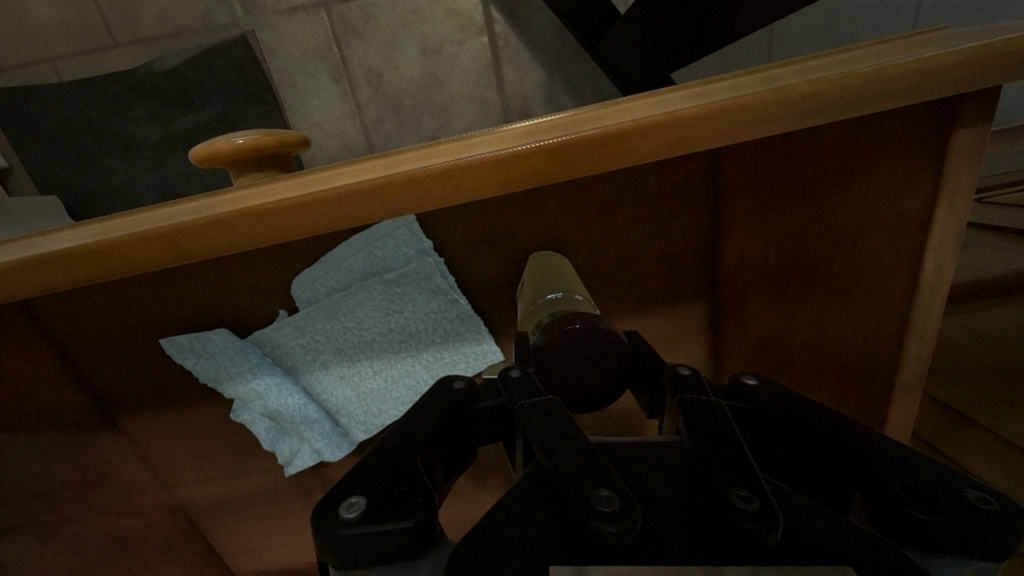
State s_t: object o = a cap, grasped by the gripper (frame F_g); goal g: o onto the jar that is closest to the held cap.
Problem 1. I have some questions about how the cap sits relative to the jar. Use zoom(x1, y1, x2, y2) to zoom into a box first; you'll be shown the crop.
zoom(460, 200, 670, 410)
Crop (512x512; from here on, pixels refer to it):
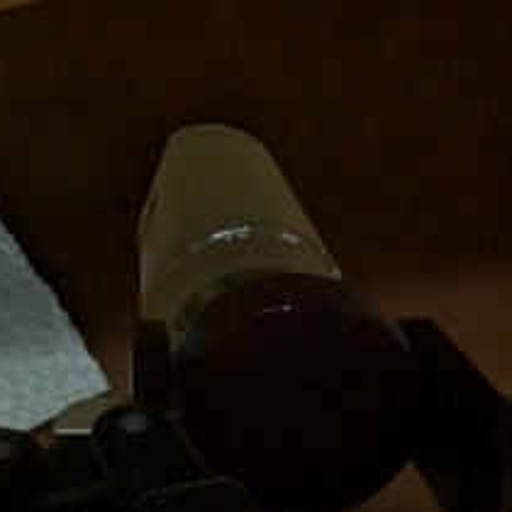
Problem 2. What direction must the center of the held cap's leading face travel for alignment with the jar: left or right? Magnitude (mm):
Left, 3.4 mm
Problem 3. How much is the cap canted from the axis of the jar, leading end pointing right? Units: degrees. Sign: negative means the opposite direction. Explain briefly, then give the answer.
Leading end at (285, 381)
10 mm back along its center line: (296, 413)
If it were straight, that would be at (297, 412)
The difference has a component of 0.6 px left
At about 5.87 px/mm, that's 0.6 / 5.87 = 0.1 mm
Its tail end leans asin(0.1 / 10) = 1° that way, so its leading end points right
Answer: 1
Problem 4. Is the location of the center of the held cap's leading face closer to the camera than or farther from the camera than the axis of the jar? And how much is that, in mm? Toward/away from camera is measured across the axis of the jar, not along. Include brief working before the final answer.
Leading end at (285, 381), jar at (256, 351)
Gap along the axis ≈ 6.7 mm
Pushed straight on, it lands at (279, 362)
Its miss has a component of 17.6 px farther from the camera
Scale that way ≈ 4.6 px/mm
Offset = 17.6 / 4.6 = 3.8 mm
Answer: Farther, 3.8 mm
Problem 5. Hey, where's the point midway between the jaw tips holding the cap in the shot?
(278, 363)
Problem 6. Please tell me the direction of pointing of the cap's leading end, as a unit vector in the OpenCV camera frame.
[-0.01, -0.37, 0.93]
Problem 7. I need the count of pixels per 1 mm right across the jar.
5.3
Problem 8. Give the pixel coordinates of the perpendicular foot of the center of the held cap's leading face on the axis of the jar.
(262, 369)
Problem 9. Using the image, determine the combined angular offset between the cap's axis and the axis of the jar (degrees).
1°
